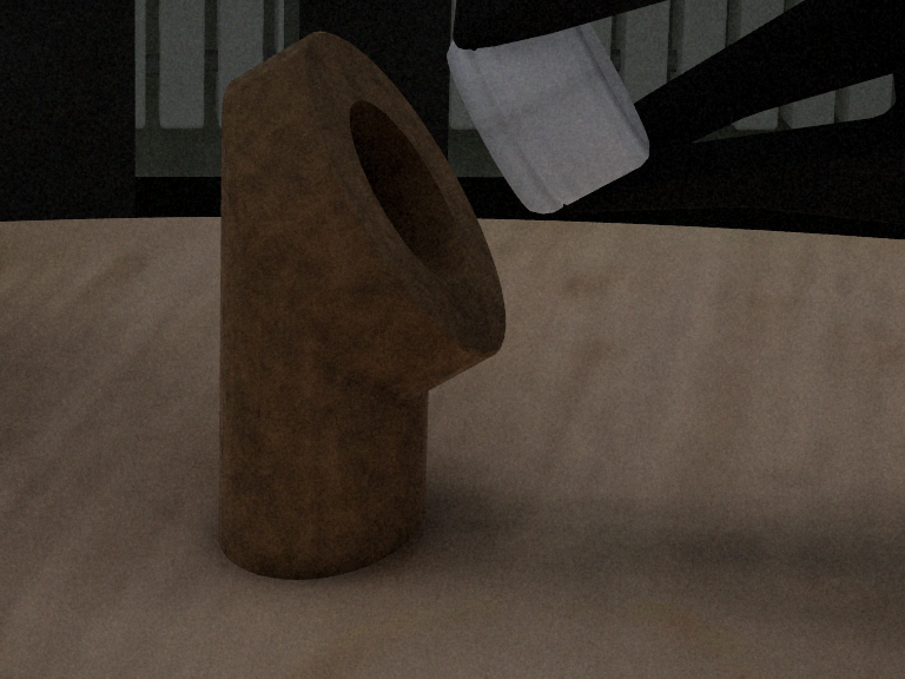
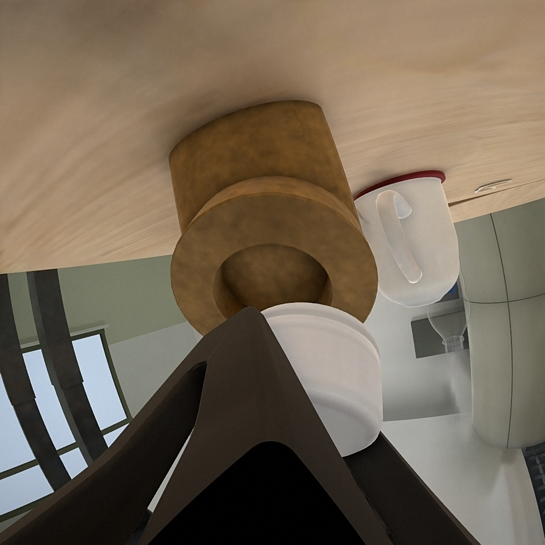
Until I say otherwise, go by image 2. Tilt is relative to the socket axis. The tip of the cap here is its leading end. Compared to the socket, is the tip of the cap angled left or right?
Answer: Right.
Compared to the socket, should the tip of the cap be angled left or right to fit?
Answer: Left.
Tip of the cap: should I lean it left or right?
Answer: Left.
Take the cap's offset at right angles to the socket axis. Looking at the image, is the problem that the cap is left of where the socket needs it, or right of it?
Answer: It's right of it.
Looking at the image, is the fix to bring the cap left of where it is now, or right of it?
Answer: The fix is to bring it left.
